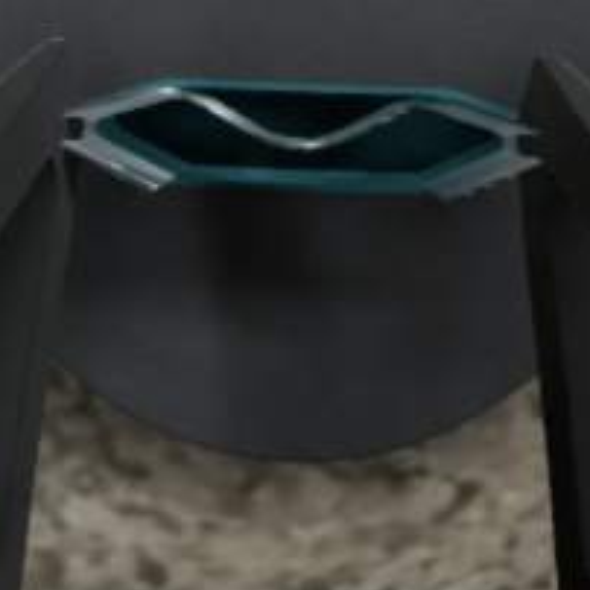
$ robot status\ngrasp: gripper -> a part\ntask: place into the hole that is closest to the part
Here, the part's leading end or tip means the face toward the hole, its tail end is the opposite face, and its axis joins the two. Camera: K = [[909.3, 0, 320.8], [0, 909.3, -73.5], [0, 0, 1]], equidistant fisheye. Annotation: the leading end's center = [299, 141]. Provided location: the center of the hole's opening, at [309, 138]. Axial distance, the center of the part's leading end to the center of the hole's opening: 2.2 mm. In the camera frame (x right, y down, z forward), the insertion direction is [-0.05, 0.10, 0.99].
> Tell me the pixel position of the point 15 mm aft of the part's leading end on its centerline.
[300, 145]

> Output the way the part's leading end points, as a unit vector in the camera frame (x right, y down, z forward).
[-0.03, 0.21, 0.98]

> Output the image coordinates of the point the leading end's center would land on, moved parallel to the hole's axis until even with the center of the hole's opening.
[298, 140]

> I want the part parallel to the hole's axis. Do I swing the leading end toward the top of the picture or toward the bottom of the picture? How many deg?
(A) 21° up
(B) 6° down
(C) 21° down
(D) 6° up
D

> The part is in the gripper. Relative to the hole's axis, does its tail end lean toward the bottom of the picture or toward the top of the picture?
Up

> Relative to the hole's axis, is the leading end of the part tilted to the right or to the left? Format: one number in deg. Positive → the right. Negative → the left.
1

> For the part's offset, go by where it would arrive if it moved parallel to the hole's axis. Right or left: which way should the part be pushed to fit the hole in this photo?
It should be pushed to the right.
